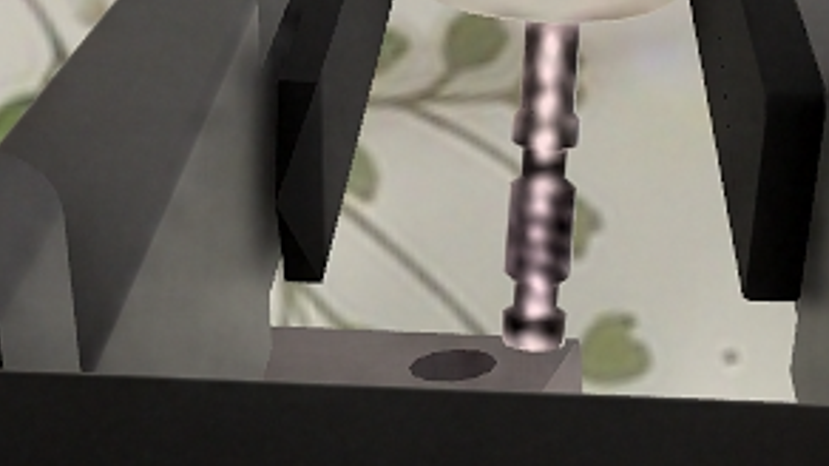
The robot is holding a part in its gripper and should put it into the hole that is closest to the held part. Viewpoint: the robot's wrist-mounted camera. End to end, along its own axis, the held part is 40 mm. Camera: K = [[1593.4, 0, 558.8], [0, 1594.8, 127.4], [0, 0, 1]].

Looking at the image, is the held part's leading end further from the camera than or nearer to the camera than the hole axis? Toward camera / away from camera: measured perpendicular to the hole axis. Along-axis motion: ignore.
Nearer
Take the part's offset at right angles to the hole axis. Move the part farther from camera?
Yes
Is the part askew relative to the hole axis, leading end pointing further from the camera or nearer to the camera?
Nearer
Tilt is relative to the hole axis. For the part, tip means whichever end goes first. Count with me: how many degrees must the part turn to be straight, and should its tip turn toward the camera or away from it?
4 degrees, away from the camera.
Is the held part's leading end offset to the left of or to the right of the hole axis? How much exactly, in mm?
Right, 6.7 mm
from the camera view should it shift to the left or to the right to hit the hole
to the left
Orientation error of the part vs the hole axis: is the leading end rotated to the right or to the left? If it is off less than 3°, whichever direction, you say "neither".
Left
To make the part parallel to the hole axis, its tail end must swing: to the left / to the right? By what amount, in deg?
Left, 6°
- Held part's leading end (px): (533, 342)
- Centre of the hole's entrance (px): (452, 365)
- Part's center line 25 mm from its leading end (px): (550, 32)
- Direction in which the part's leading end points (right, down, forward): [-0.05, 0.99, 0.16]
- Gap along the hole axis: 3.7 mm
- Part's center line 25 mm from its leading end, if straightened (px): (515, 35)
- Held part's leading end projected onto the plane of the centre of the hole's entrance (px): (536, 385)
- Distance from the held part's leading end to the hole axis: 8.8 mm
